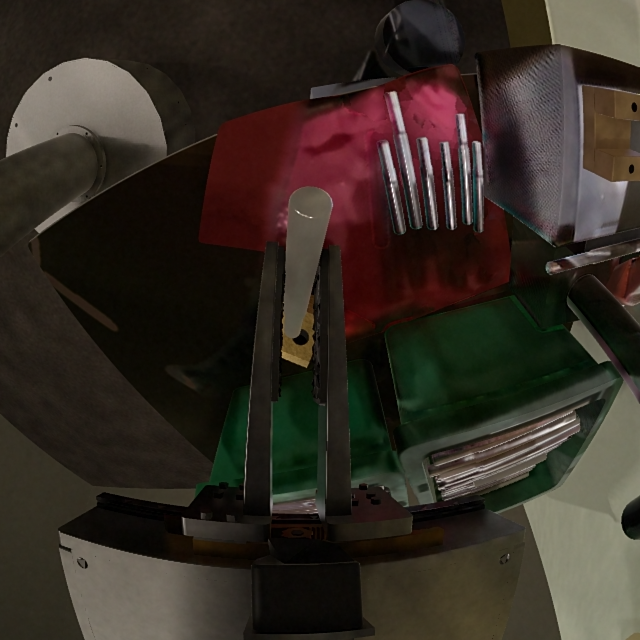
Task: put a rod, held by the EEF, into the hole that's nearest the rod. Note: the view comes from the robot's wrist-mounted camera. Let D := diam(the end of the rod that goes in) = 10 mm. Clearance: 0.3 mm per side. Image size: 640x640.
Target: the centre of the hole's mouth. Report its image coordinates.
(300,337)
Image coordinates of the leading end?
(292,330)
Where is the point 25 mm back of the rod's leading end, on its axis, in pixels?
(293,318)
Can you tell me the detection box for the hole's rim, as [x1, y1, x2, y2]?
[292, 329, 308, 344]
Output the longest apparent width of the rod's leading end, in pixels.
16
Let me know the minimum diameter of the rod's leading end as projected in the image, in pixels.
15
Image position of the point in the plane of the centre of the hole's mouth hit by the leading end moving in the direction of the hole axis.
(291,339)
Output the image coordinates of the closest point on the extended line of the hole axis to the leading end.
(302,327)
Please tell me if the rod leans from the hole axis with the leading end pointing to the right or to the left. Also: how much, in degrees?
0°
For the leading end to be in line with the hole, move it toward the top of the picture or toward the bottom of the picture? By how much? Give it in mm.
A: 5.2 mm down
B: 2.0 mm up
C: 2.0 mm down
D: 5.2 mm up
B
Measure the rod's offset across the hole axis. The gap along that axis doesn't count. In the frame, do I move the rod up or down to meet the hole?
up
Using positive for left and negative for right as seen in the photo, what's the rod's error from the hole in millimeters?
+6.4 mm
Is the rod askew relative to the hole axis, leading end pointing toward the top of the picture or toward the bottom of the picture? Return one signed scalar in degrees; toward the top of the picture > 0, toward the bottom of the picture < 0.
0
